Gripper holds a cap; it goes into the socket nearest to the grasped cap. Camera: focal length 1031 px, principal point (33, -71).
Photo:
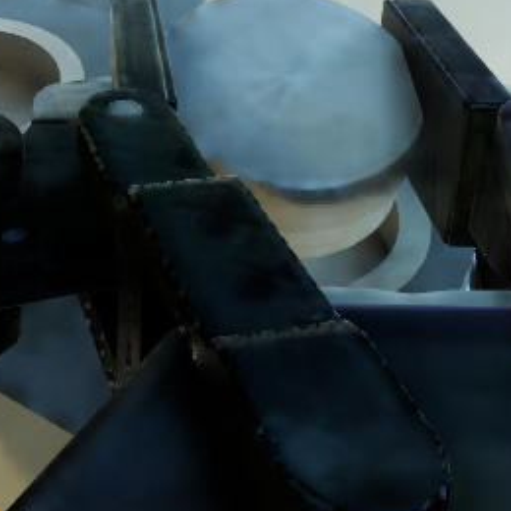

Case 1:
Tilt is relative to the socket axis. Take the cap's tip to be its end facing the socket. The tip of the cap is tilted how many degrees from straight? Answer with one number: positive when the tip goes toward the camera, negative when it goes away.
-13.2°
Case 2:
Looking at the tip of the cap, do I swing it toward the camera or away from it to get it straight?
Toward
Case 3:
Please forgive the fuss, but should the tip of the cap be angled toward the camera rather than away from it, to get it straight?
Yes
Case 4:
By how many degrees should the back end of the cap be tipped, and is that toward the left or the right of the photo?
3.3°, toward the left.
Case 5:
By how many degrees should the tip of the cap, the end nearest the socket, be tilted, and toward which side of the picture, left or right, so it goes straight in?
3.3° to the right
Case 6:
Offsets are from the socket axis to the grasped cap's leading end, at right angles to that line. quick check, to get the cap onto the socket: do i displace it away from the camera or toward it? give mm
away from the camera, 5.3 mm
